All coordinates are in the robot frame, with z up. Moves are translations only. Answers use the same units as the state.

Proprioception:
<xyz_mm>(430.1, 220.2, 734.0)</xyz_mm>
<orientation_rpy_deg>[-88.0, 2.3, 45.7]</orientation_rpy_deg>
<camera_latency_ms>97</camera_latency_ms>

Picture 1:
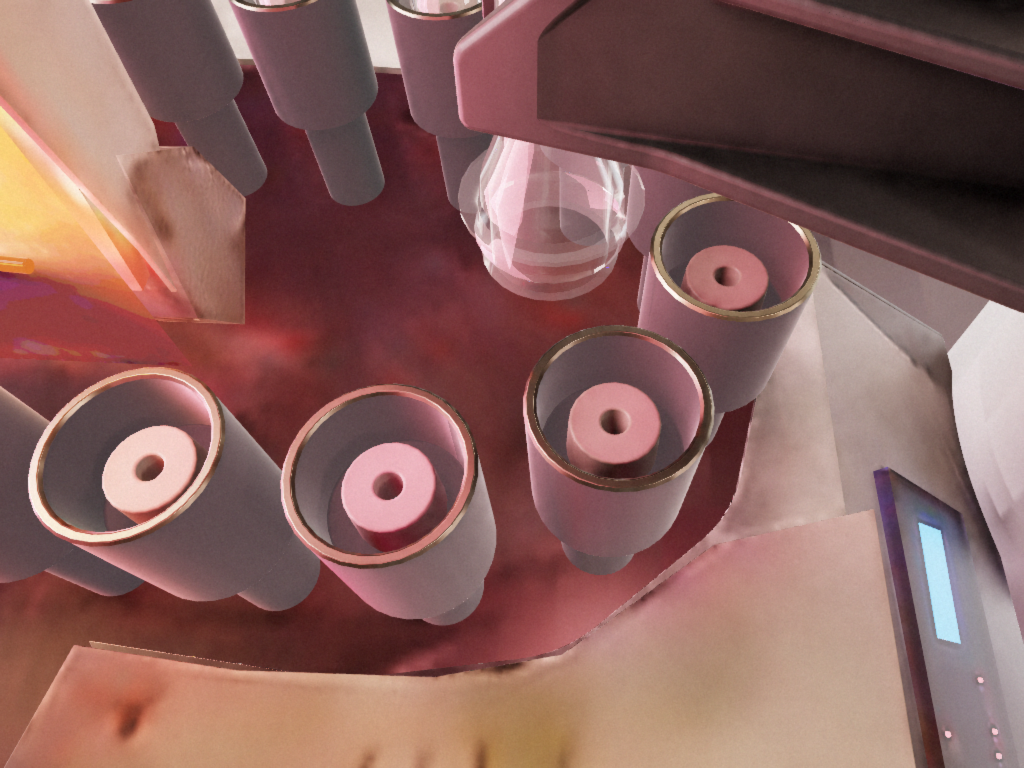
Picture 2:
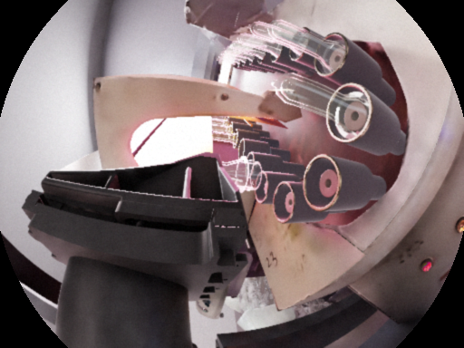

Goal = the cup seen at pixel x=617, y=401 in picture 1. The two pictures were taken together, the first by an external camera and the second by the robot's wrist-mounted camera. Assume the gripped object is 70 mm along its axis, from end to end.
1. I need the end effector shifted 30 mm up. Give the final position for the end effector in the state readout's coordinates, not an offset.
(430.1, 220.2, 764.0)
